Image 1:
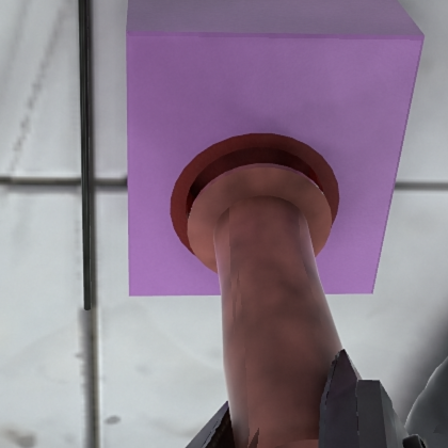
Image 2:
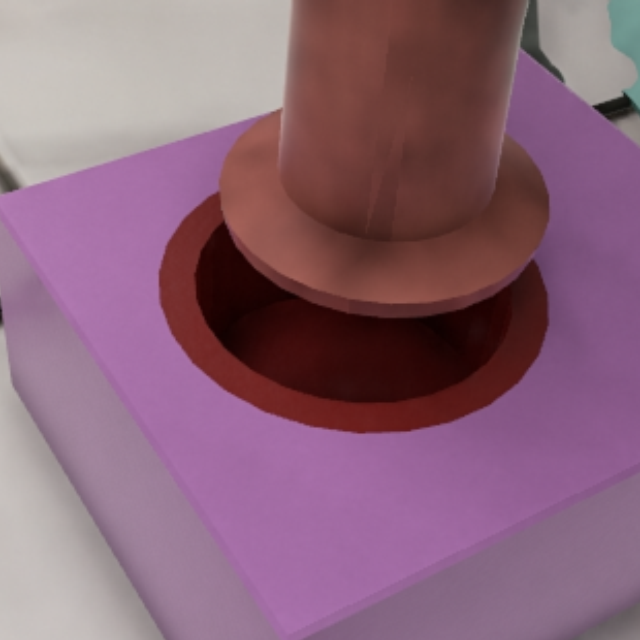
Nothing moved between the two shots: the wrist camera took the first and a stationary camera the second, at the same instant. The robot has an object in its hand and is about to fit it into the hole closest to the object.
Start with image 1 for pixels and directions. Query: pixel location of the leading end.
(258,221)
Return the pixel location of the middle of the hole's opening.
(255,206)
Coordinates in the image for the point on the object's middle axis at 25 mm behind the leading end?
(268,278)
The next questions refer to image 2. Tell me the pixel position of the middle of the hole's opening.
(353,283)
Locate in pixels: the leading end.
(381,205)
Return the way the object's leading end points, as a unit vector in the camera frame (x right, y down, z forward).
[-0.03, 0.67, 0.74]
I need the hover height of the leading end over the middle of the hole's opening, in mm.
12
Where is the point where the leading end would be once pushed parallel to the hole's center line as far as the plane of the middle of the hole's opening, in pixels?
(370,273)
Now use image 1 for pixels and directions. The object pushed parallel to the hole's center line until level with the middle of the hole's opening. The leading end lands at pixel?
(253,197)
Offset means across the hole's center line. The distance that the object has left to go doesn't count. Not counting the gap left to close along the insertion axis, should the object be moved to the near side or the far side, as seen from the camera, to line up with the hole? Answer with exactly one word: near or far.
far
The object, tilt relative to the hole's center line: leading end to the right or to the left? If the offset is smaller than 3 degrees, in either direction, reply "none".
none
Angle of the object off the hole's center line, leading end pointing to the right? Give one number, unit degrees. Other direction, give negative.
0.8
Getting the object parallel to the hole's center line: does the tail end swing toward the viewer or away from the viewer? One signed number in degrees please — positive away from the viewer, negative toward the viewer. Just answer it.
-1.2
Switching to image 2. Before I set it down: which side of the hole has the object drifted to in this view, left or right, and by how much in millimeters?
Right, 2 millimeters
